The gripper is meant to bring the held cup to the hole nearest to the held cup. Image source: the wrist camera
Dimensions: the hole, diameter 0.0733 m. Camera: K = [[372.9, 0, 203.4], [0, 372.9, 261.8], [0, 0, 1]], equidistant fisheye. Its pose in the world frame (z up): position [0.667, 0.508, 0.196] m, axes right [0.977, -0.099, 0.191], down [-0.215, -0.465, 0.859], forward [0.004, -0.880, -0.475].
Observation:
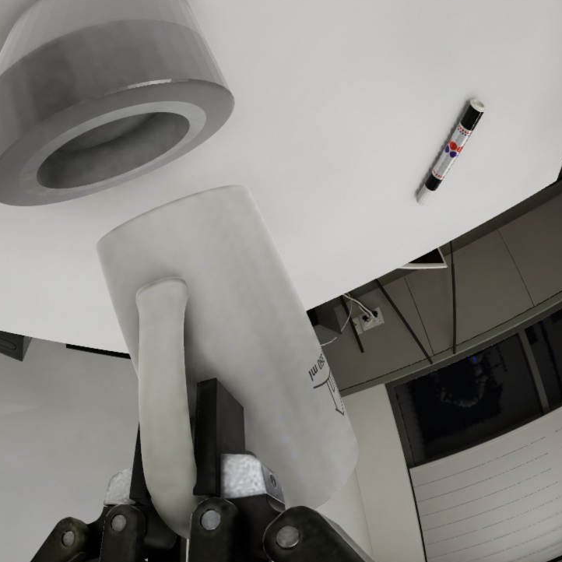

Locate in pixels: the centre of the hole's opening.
(114, 154)
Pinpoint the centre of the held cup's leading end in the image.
(171, 217)
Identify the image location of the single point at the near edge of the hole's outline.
(99, 125)
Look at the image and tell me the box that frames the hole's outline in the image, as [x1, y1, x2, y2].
[36, 112, 189, 188]
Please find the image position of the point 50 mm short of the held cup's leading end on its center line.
(214, 325)
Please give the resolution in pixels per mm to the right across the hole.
2.2
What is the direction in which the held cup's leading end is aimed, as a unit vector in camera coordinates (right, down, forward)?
[-0.37, -0.93, 0.01]
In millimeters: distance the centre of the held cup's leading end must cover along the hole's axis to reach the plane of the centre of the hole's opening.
37.1 mm
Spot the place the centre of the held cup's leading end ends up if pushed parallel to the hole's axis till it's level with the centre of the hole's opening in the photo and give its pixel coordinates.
(141, 140)
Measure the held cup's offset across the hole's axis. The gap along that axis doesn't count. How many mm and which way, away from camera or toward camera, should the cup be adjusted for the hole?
3.7 mm away from the camera.
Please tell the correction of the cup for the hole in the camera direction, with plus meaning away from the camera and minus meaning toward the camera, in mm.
+3.7 mm
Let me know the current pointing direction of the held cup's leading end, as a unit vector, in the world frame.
[-0.16, 0.46, -0.87]
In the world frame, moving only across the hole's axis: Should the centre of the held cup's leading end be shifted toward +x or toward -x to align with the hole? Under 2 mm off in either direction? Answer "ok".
-x
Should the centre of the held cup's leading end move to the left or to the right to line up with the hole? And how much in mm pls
Left, 13.7 mm
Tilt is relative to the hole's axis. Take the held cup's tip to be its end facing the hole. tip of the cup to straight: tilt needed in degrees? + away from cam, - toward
-2°
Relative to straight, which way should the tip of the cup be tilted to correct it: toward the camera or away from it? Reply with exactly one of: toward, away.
toward
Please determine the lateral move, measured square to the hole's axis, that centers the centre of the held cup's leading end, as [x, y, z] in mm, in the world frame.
[-13.7, -3.4, 0.6]
